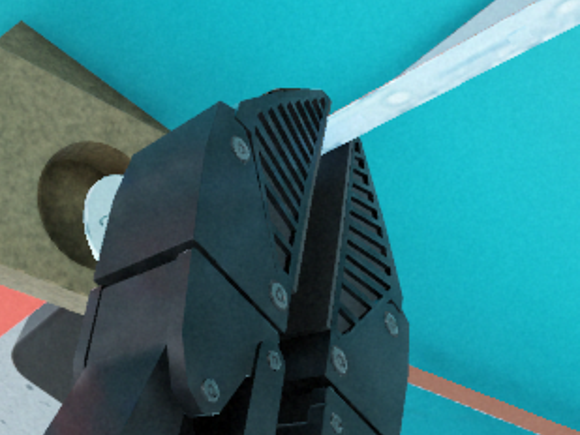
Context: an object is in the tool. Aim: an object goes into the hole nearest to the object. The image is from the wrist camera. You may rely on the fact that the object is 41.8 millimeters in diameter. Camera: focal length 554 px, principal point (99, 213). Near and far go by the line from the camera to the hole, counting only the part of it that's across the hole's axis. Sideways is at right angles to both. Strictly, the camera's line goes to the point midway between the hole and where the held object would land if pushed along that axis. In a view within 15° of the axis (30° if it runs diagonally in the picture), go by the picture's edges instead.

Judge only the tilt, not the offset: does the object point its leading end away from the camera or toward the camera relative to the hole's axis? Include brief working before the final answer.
If it were straight, the object would be seen about 34° from end-on
It's seen about 52° from end-on
Its tail end leans 52 - 34 = 18° away from the camera, so its leading end points toward the camera
So: Toward
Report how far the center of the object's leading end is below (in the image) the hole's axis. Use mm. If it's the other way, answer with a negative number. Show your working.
Leading end at (130, 235), hole at (100, 204)
Gap along the axis ≈ 9.2 mm
Pushed straight in, it lands at (116, 242)
Its miss has a component of 41.0 px down in the image
Scale that way ≈ 2.9 px/mm
Offset = 41.0 / 2.9 = 14.1 mm
So: 14.1
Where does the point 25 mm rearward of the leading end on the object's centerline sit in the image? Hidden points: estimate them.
(189, 207)
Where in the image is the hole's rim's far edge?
(148, 180)
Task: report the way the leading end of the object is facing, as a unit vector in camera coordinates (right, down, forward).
[-0.68, 0.37, 0.64]
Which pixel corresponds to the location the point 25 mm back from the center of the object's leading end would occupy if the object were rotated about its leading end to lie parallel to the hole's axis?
(174, 215)
